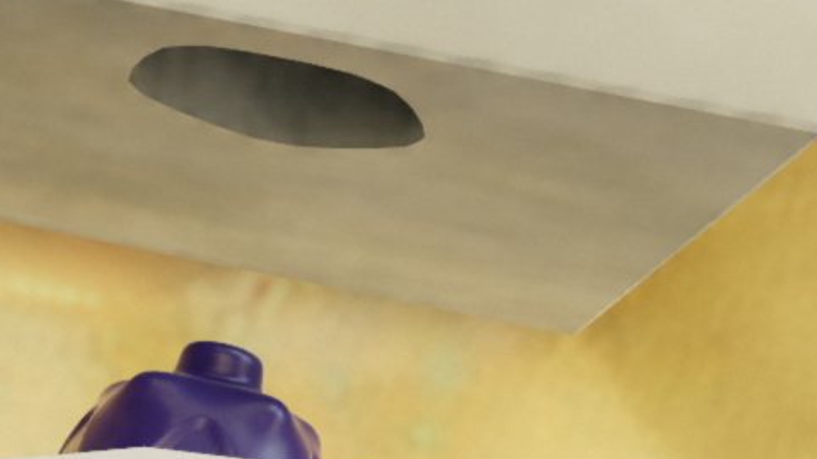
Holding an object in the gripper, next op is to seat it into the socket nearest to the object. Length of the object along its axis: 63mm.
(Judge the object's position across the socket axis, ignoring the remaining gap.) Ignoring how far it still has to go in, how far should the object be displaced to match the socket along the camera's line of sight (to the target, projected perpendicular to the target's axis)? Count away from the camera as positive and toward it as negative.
+1.9 mm
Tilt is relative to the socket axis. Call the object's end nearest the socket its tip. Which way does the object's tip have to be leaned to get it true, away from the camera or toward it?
Toward
